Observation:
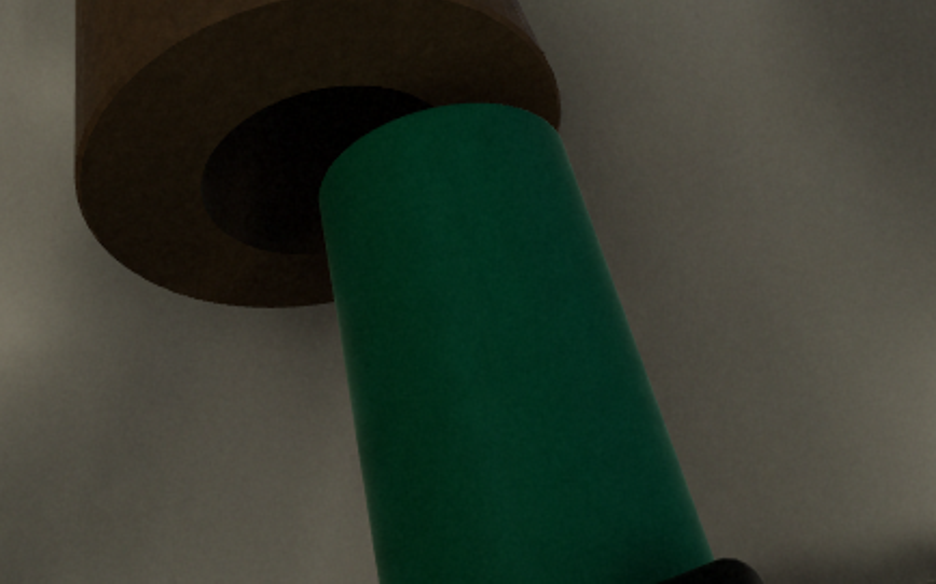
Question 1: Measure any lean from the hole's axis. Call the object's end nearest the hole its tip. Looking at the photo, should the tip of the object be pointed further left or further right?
It should be pointed further left.
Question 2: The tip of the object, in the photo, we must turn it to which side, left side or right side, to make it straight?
left
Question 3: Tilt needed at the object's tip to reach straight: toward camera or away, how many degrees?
Away, 4°
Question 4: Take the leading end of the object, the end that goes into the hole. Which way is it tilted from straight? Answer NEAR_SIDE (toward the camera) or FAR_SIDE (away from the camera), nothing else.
NEAR_SIDE
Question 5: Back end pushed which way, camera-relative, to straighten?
Toward the camera.
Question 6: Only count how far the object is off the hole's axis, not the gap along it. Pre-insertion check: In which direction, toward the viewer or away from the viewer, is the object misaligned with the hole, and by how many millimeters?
Away from the viewer, 2.0 mm
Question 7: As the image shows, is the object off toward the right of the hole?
Yes
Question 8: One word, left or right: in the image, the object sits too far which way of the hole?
right
